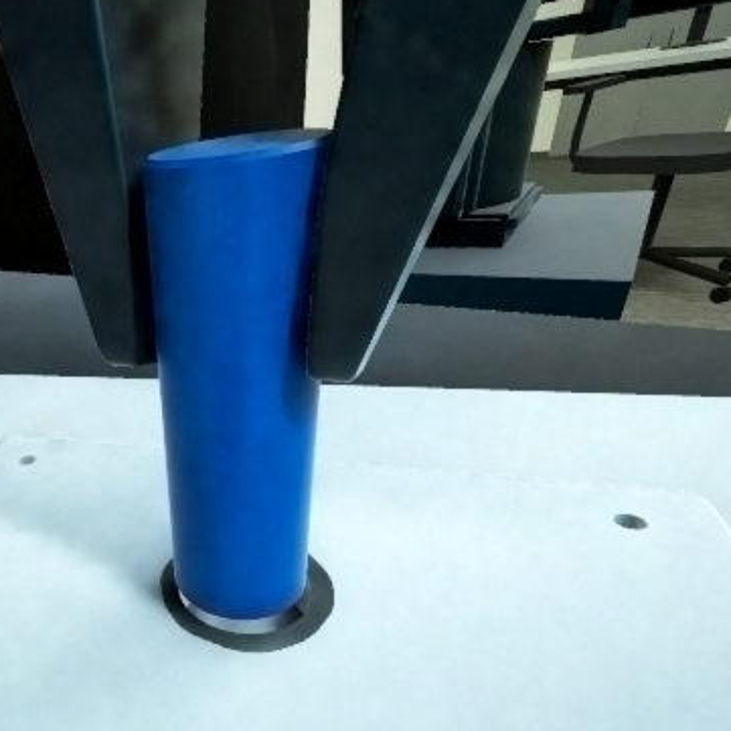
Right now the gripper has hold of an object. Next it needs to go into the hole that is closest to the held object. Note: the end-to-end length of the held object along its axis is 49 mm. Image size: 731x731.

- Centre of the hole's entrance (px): [243, 584]
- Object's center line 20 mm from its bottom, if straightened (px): [236, 440]
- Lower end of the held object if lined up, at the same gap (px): [243, 566]
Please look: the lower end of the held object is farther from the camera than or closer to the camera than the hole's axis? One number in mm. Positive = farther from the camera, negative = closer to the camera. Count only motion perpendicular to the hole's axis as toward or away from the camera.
-1.7
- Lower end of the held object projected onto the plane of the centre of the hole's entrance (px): [238, 592]
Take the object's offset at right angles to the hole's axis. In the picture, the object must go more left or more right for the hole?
More right
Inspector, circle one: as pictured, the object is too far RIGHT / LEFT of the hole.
Left
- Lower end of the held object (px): [238, 575]
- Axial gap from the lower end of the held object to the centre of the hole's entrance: 3.0 mm
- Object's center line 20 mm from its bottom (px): [237, 440]
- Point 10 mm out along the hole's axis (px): [243, 524]
